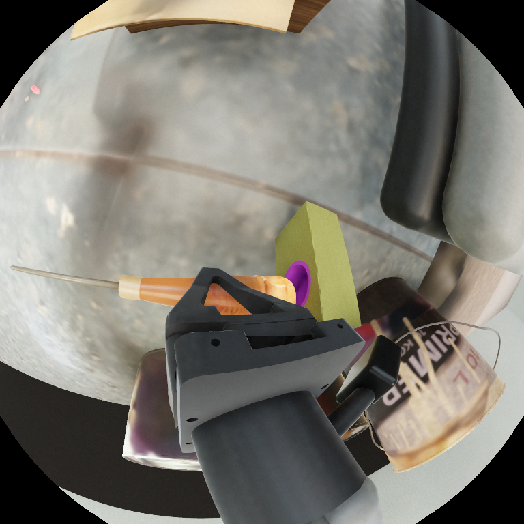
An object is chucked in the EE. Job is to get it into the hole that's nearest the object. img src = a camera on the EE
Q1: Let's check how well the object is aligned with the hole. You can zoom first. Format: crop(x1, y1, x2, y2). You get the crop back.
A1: crop(90, 170, 390, 470)
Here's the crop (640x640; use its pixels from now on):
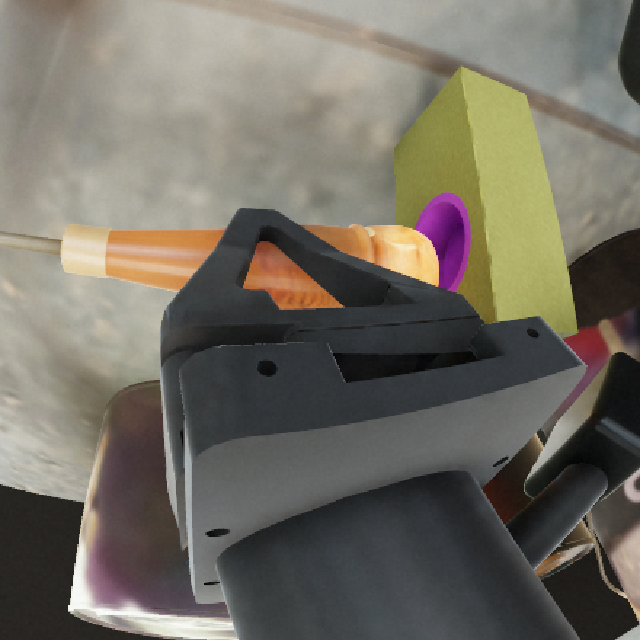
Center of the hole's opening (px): [435, 251]
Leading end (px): [420, 276]
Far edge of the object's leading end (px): [401, 272]
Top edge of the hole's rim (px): [444, 201]
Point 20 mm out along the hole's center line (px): [391, 242]
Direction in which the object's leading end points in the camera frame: [0.92, 0.11, 0.37]
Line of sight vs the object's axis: 61°
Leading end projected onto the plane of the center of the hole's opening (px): [436, 279]
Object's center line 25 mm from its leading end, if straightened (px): [360, 266]
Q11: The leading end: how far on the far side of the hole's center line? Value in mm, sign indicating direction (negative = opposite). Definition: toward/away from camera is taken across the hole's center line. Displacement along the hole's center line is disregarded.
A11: -5
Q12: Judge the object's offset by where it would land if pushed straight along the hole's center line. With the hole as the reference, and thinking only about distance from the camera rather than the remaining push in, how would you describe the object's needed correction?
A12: Further from the camera
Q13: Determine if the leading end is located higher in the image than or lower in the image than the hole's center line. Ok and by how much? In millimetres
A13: 11 mm lower
